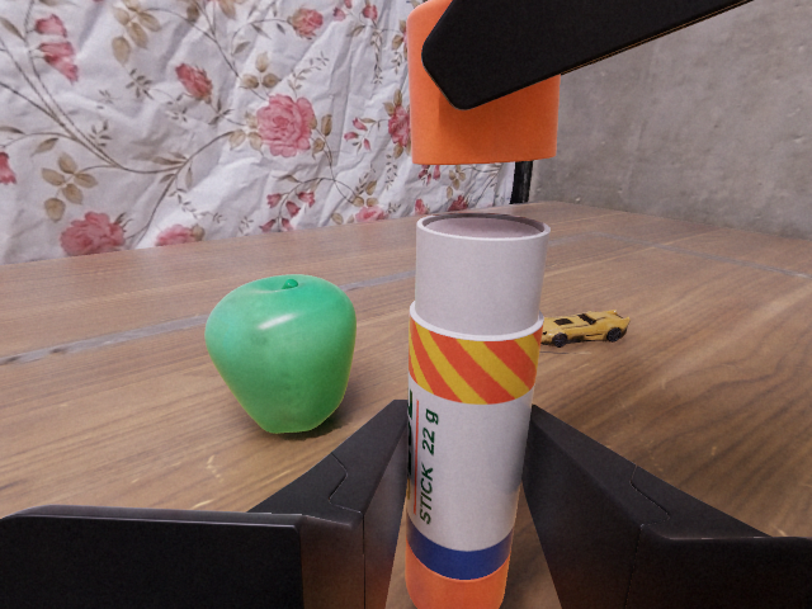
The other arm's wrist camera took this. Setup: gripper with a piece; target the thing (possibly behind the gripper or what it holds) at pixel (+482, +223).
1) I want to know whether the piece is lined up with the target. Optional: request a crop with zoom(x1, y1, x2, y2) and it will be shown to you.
zoom(370, 30, 620, 280)
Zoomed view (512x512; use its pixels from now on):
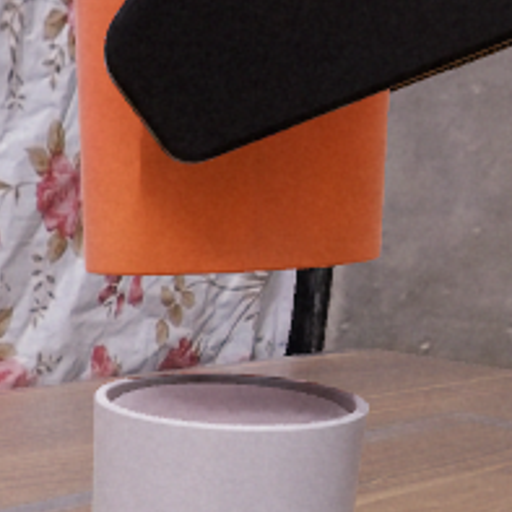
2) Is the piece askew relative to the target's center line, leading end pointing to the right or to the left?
right
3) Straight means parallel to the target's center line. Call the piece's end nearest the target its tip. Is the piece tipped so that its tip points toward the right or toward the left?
Its tip points toward the right.
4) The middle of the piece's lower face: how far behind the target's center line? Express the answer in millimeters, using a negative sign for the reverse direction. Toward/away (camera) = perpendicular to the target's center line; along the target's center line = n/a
7.7
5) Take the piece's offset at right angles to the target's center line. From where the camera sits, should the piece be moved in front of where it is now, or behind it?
in front
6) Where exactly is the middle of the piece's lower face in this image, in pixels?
(228, 263)
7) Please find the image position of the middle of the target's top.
(229, 395)
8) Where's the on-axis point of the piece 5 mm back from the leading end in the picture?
(228, 207)
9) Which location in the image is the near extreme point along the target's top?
(227, 425)
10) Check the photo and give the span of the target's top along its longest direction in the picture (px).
272
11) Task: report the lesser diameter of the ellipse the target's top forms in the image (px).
53
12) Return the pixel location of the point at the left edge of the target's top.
(95, 388)
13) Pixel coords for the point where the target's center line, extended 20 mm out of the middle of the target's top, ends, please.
(248, 155)
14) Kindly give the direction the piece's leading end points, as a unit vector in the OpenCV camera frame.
[0.06, 0.93, 0.36]
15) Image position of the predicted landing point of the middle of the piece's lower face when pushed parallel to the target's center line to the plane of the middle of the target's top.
(219, 380)
